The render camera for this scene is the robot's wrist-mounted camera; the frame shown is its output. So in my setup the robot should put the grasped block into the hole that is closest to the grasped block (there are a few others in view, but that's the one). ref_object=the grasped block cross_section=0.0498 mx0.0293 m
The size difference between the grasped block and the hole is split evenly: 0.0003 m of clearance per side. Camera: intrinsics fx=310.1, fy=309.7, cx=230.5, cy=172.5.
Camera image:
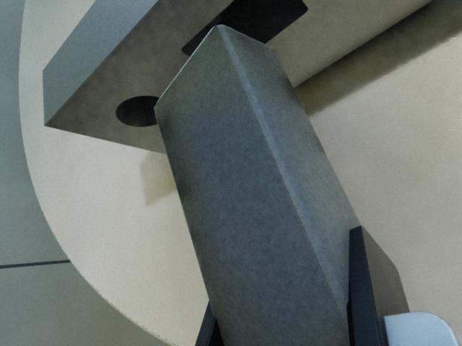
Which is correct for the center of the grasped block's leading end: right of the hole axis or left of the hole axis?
Left

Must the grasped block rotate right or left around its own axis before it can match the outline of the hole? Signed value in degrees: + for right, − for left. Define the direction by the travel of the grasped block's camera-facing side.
+10

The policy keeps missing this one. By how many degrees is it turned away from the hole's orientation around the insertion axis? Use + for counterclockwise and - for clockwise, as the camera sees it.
10°

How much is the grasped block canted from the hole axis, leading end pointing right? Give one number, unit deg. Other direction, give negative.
-5

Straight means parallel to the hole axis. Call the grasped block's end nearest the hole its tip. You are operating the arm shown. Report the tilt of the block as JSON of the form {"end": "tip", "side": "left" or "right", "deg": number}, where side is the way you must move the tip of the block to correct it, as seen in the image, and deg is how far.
{"end": "tip", "side": "right", "deg": 5}

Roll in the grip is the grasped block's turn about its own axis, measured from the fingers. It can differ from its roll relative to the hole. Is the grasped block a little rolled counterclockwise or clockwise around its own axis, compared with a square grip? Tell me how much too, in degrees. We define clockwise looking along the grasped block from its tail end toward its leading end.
Counterclockwise, 9 degrees
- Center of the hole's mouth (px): (243, 30)
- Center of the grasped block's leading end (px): (209, 74)
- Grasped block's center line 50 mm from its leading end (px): (250, 180)
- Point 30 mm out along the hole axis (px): (262, 86)
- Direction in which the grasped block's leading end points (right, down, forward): [-0.32, -0.88, 0.35]
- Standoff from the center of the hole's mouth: 17 mm
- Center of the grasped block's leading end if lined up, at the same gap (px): (253, 61)
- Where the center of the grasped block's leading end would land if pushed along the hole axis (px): (201, 43)
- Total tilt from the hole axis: 5 degrees
